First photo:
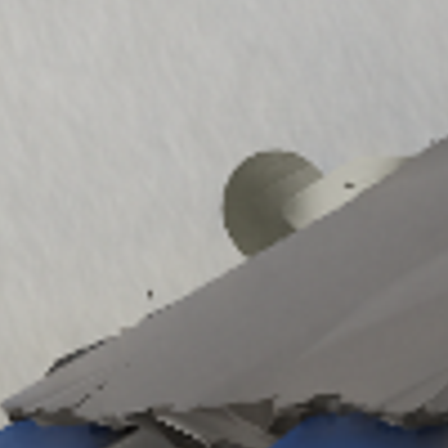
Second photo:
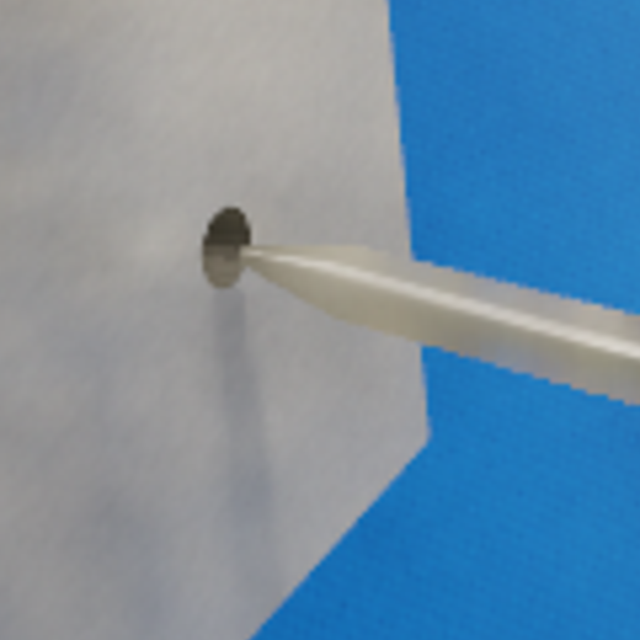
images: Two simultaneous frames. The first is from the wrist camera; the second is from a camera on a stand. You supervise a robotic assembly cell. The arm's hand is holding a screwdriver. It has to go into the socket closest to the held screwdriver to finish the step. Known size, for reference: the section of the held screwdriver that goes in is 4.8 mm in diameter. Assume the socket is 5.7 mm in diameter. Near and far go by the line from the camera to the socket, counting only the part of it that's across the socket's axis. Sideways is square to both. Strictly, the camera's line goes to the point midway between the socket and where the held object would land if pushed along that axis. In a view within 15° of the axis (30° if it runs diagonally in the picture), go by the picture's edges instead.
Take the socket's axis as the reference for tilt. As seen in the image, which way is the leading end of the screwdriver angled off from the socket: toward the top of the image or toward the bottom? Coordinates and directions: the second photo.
top
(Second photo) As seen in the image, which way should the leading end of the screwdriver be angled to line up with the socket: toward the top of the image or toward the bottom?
bottom
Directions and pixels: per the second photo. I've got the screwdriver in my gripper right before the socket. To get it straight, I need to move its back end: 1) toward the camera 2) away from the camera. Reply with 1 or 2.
2
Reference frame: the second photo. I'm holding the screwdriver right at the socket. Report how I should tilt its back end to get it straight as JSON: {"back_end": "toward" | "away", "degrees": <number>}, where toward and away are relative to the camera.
{"back_end": "away", "degrees": 9.3}
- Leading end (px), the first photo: (297, 210)
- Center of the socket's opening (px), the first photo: (279, 210)
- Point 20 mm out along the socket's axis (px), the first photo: (436, 125)
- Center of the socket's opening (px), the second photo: (226, 247)
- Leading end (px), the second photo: (246, 255)
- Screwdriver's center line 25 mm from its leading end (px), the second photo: (563, 342)
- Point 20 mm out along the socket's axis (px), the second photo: (497, 287)
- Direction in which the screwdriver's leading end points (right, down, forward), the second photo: [-0.78, -0.16, 0.61]
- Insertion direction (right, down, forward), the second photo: [-0.88, -0.10, 0.47]
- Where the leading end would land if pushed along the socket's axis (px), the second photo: (223, 252)
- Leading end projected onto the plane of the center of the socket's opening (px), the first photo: (284, 217)
